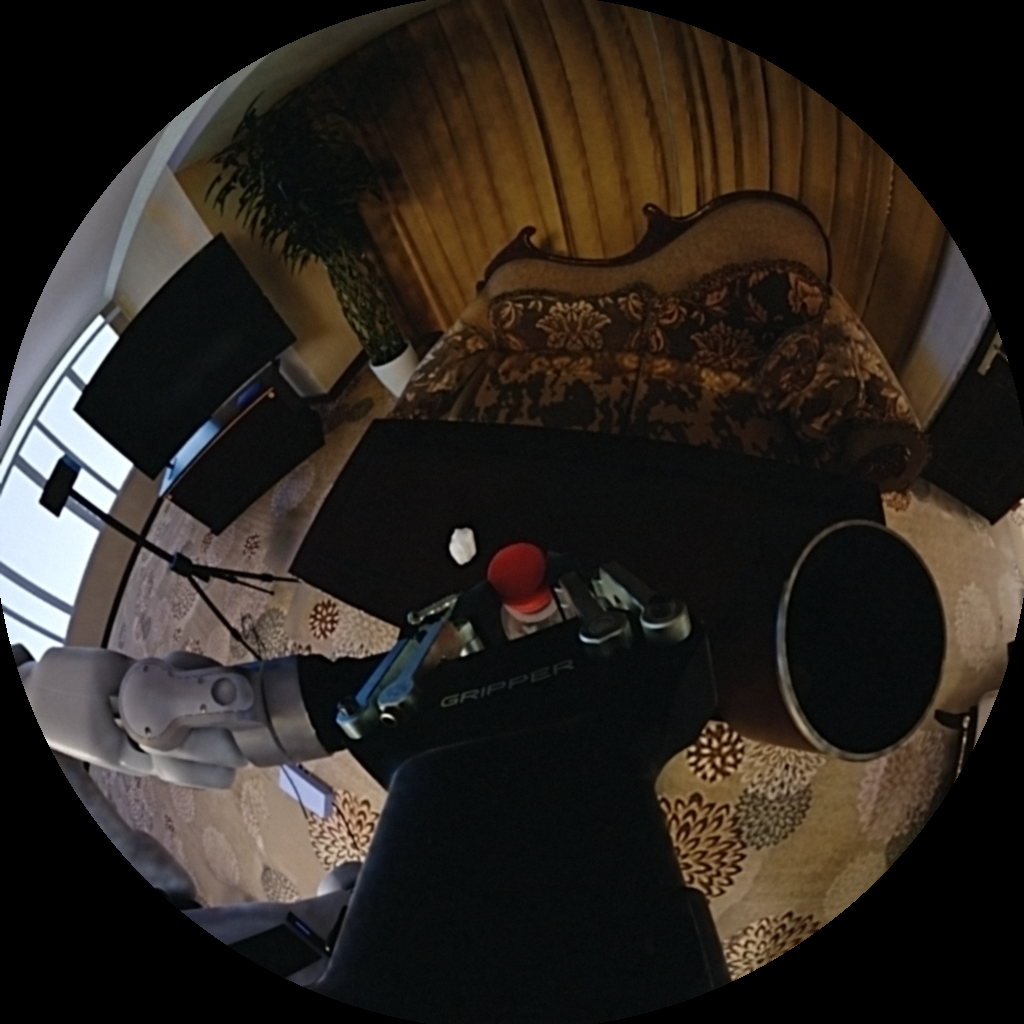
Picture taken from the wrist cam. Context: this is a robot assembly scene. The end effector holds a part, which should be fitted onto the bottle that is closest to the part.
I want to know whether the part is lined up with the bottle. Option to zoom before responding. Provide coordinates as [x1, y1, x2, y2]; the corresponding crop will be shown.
[490, 530, 610, 650]
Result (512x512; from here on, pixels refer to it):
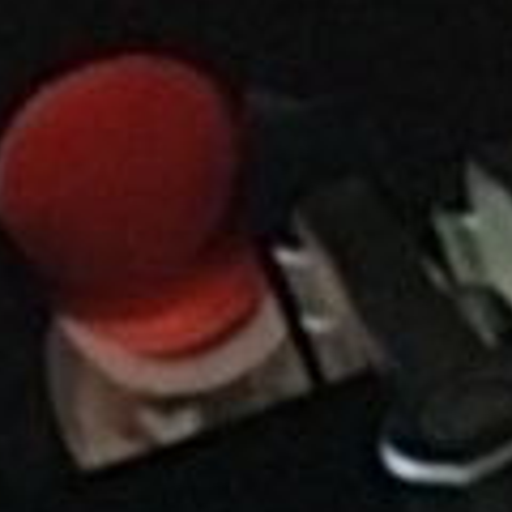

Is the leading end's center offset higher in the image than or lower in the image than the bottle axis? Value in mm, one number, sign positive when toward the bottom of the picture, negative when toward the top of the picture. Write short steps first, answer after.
Leading end at (155, 228), bottle at (176, 265)
Gap along the axis ≈ 13.3 mm
Pushed straight on, it lands at (179, 261)
Its miss has a component of 3.4 px toward the top of the picture
Scale that way ≈ 7.45 px/mm
Offset = 3.4 / 7.45 = 0.5 mm
Answer: -0.5

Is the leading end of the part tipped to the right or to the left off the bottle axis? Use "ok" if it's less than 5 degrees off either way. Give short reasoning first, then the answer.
Leading end at (155, 228)
10 mm back along its center line: (133, 196)
If it were straight, that would be at (135, 200)
The difference has a component of 2.5 px to the left
At about 8.63 px/mm, that's 2.5 / 8.63 = 0.3 mm
Its tail end leans asin(0.3 / 10) = 2° that way, so its leading end points to the right
Answer: ok

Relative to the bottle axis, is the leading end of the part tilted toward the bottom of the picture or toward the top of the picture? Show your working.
Leading end at (155, 228)
10 mm back along its center line: (133, 196)
If it were straight, that would be at (135, 200)
The difference has a component of 4.2 px toward the top of the picture
At about 8.25 px/mm, that's 4.2 / 8.25 = 0.5 mm
Its tail end leans asin(0.5 / 10) = 3° that way, so its leading end points toward the bottom of the picture
Answer: Down

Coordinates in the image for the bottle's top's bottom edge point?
(179, 389)

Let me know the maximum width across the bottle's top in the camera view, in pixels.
255

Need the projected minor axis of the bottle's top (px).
235

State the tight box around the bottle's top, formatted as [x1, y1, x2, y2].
[53, 147, 302, 388]

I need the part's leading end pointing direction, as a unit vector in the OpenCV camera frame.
[0.29, 0.53, 0.80]
